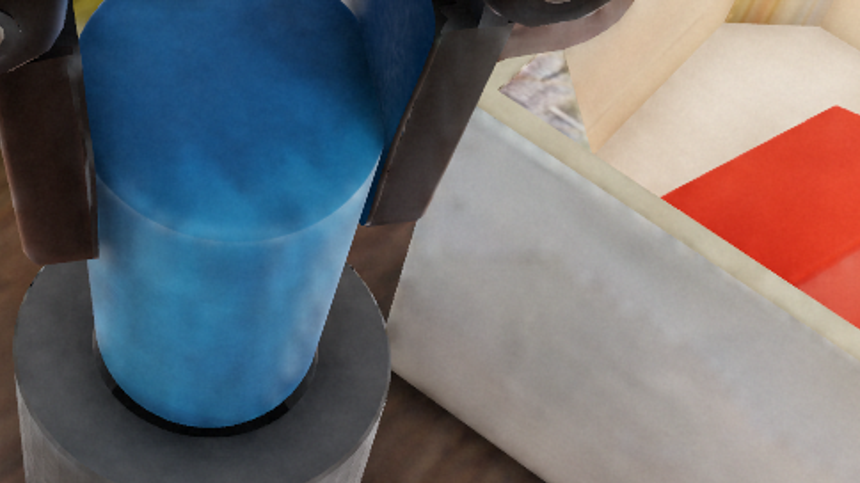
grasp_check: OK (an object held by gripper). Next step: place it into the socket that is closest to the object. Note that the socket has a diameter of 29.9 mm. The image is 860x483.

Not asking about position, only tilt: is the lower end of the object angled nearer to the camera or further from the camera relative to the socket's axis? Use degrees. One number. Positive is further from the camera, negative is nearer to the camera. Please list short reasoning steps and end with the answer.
Lower end at [208, 322]
50 mm back along its center line: [228, 141]
If it were straight, that would be at [238, 30]
The difference has a component of 97.4 px nearer to the camera
At about 7.19 px/mm, that's 97.4 / 7.19 = 13.5 mm
Its tail end leans asin(13.5 / 50) = 16° that way, so its lower end points further from the camera
=> 16
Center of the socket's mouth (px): [207, 341]
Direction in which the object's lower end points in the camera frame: [-0.16, 0.31, 0.94]
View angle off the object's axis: 21 degrees
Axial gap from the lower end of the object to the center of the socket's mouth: 4.7 mm
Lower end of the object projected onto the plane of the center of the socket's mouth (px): [206, 343]
